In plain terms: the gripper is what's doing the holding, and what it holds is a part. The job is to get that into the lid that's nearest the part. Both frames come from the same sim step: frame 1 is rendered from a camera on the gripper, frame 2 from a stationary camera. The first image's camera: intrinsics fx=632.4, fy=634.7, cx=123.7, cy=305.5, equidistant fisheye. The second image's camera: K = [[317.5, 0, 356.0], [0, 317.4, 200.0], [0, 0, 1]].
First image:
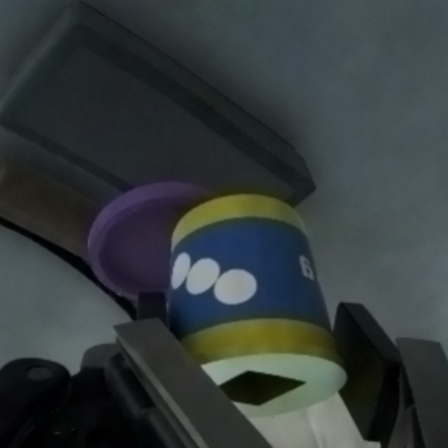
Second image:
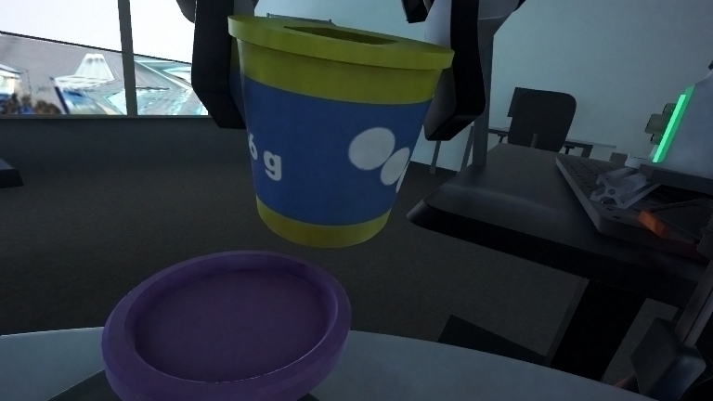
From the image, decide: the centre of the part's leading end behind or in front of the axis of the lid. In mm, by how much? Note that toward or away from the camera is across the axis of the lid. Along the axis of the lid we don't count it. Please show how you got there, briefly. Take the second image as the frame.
The second image: leading end at (324, 208), lid at (242, 300)
The first image: leading end at (237, 233), lid at (166, 253)
Let g be the gap along the axis, d the offset away from the second image's camera, and s the offset to the right in the second image
s ≈ 18.9 mm
In the second image it looks 24.6 mm out along the axis: 0.81 g + 0.59 d - 0.08 s = 24.6
In the first image it looks -3.9 mm out along the axis: 0.71 g - 0.7 d + 0.07 s = -3.9
Solving: g = 15.4 mm, d = 23.1 mm
So: 23.1 mm behind
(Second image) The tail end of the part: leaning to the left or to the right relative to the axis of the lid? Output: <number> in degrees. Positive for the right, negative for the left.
-2
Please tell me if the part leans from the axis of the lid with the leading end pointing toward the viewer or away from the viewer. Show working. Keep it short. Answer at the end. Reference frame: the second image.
If it were straight, the part would be seen about 70° from end-on
It's seen about 57° from end-on
Its tail end leans 70 - 57 = 13° toward the viewer, so its leading end points away from the viewer
So: away
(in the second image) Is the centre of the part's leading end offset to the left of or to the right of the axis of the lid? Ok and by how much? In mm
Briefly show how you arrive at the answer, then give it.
Leading end at (324, 208), lid at (242, 300)
Gap along the axis ≈ 15.6 mm
Pushed straight in, it lands at (319, 255)
Its miss has a component of 70.6 px to the right
Scale that way ≈ 3.75 px/mm
Offset = 70.6 / 3.75 = 18.8 mm
So: 18.8 mm right
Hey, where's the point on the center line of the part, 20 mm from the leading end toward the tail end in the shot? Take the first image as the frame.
(244, 294)
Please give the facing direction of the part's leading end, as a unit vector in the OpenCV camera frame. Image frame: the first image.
[0.00, -0.89, 0.46]
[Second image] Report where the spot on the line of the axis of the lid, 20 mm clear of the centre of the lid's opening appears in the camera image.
(245, 221)
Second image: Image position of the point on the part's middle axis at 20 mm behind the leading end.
(331, 145)
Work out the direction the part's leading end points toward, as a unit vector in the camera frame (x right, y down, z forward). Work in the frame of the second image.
[-0.14, 0.85, 0.51]
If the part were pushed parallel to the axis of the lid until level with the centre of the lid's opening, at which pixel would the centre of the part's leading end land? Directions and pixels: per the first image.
(229, 197)
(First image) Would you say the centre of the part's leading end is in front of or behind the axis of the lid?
in front
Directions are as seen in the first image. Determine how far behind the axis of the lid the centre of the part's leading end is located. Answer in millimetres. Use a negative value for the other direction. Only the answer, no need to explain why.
-19.8
